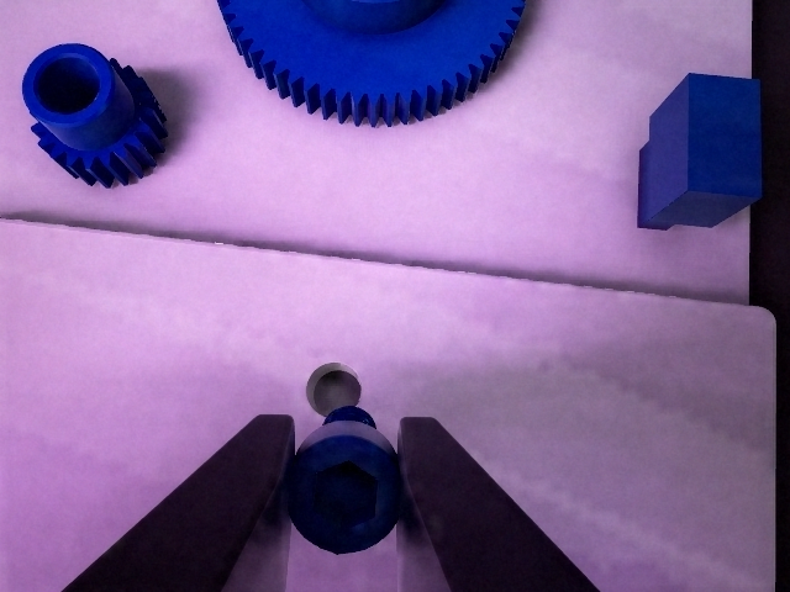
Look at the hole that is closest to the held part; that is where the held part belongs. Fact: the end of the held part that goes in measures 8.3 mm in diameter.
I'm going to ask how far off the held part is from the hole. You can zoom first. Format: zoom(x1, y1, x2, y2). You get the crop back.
zoom(220, 320, 470, 570)
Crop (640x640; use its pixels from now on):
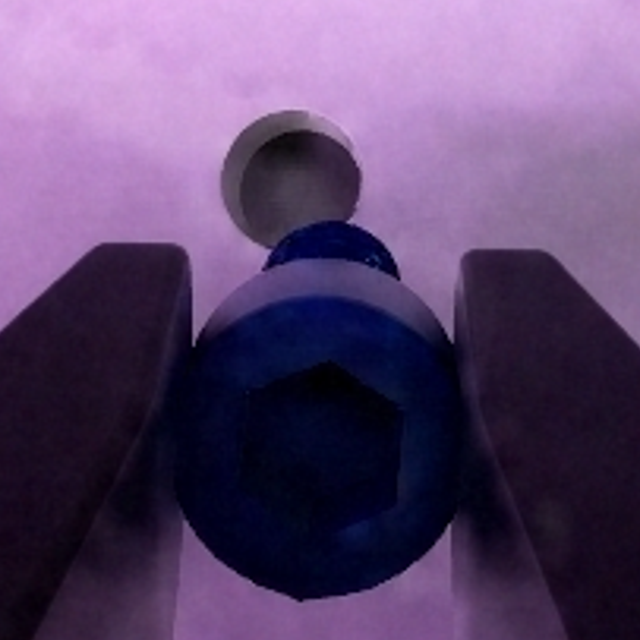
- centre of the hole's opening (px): [292, 180]
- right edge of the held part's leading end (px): [402, 290]
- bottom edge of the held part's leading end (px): [329, 362]
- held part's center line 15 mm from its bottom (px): [323, 360]
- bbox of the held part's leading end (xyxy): [258, 218, 402, 362]
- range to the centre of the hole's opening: 11.7 cm
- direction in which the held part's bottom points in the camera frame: [-0.04, -0.03, 1.00]
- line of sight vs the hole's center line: 4.5°
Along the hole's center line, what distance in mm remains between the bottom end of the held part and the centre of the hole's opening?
Unclear from nearly end-on: about 7 to 20 mm. A look from the side would settle it.
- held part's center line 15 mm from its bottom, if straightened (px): [321, 290]
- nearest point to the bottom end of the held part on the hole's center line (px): [281, 167]
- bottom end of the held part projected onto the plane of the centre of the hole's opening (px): [335, 290]
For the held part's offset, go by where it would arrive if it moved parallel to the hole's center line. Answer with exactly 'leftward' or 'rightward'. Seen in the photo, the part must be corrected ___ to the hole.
leftward
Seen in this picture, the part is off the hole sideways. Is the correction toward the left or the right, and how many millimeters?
Toward the left, 2.9 mm
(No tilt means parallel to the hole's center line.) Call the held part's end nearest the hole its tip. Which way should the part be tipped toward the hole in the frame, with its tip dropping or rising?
dropping
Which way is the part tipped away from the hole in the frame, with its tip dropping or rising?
rising
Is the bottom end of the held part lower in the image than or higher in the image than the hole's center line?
lower
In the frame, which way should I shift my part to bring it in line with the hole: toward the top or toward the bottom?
top
